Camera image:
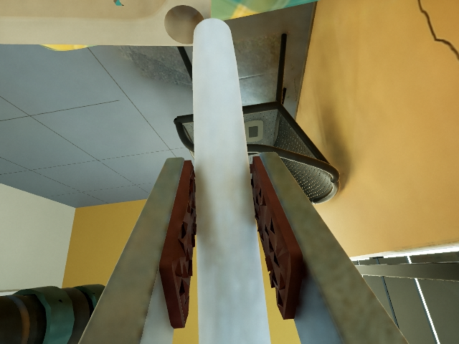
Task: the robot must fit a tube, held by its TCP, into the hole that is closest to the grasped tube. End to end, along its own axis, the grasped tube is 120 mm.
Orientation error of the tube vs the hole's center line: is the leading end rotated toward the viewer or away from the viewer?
toward
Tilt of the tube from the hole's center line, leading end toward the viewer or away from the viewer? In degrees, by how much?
2° toward
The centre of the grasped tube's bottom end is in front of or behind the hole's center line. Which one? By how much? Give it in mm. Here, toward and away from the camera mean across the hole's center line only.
1.2 mm behind
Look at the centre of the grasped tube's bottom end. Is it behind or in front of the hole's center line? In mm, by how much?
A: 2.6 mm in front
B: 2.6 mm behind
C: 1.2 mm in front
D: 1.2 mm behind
D
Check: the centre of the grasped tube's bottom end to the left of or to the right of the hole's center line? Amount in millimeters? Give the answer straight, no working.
10.7 mm right
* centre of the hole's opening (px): (185, 25)
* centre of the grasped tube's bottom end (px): (212, 35)
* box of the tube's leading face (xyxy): [193, 17, 231, 50]
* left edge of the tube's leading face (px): (193, 34)
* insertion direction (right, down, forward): [-0.08, -0.92, 0.39]
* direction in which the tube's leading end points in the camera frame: [-0.08, -0.93, 0.35]
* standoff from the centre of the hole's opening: 3.7 mm
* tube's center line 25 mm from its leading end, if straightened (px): (216, 82)
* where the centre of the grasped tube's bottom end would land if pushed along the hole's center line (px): (211, 29)
